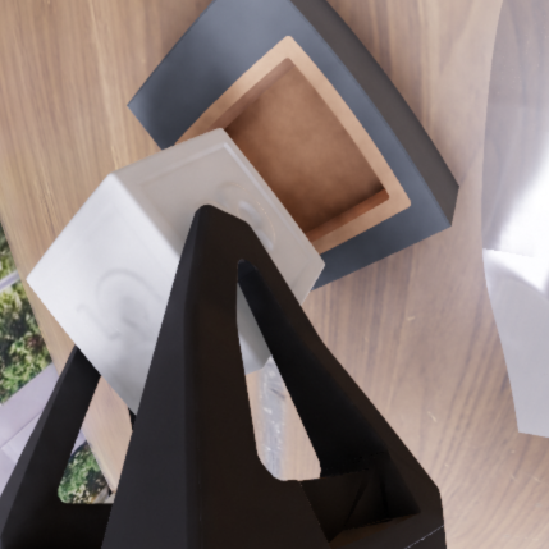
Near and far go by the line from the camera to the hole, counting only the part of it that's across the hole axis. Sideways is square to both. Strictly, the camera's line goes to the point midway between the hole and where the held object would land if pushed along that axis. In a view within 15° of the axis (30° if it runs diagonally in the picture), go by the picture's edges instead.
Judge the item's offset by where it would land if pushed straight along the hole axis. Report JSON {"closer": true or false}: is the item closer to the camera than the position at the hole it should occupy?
{"closer": false}
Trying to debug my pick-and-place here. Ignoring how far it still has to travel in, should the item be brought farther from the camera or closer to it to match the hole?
Closer
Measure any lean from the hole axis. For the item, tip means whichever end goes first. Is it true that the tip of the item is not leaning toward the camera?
Yes
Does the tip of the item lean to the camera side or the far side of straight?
It leans to the far side, by 6°.
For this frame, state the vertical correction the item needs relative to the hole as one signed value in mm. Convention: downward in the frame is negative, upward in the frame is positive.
+5.8 mm
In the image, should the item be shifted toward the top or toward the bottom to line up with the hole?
Toward the top
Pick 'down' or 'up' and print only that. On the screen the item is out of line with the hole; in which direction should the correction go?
up
